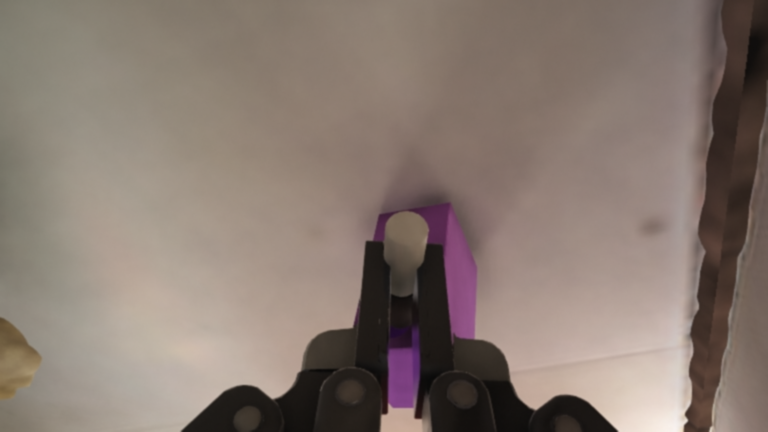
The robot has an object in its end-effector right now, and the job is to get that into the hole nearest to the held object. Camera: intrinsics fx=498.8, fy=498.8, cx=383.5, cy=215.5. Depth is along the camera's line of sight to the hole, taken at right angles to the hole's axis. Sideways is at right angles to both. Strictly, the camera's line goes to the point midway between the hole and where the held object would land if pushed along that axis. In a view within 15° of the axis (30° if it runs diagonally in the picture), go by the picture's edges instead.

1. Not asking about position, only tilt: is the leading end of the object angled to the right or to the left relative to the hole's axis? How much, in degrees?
14 degrees left

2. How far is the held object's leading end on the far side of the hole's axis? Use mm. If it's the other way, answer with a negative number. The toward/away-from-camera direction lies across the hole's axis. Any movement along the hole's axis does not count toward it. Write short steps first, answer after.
Leading end at [400, 314], hole at [394, 322]
Gap along the axis ≈ 3.3 mm
Pushed straight in, it lands at [403, 320]
Its miss has a component of 3.5 px nearer to the camera
Scale that way ≈ 2.57 px/mm
Offset = 3.5 / 2.57 = 1.4 mm
Final answer: -1.4

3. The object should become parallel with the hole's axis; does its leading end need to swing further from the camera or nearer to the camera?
Nearer

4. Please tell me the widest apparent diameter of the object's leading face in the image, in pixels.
33

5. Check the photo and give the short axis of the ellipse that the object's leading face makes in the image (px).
30

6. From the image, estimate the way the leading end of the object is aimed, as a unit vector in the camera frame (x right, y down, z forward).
[0.02, 0.60, 0.80]

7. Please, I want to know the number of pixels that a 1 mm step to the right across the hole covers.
3.3
